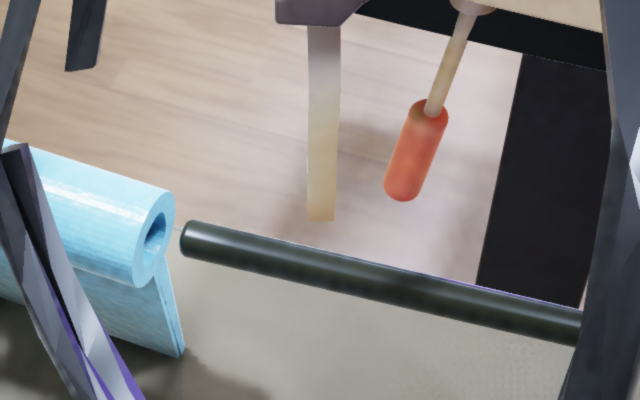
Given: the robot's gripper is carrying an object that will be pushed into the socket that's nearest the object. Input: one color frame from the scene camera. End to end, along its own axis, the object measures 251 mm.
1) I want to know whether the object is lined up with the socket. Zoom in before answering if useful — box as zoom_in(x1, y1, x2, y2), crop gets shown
zoom_in(90, 150, 270, 330)
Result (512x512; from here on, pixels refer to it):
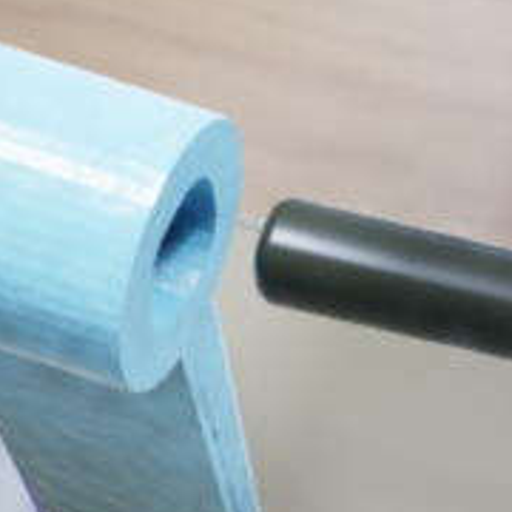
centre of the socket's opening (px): (182, 255)
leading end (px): (263, 246)
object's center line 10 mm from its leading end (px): (387, 275)
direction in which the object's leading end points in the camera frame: [-0.97, -0.22, 0.14]
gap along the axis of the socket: 7.1 mm
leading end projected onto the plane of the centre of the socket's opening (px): (179, 219)
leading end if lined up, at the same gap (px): (265, 282)

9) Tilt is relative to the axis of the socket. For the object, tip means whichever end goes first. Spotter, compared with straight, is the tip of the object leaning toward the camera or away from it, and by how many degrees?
Toward the camera, 3°

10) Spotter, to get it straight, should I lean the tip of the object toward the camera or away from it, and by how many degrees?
Away from the camera, 3°

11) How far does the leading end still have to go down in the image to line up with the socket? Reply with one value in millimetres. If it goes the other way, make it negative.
2.6

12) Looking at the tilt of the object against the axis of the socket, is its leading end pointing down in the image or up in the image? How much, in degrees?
down, 5°

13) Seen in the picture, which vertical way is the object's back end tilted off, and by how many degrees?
Up, 5°

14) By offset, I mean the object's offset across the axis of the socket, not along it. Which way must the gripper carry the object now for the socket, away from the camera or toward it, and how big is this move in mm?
Away from the camera, 3.7 mm.
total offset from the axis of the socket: 4.5 mm
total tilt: 6°
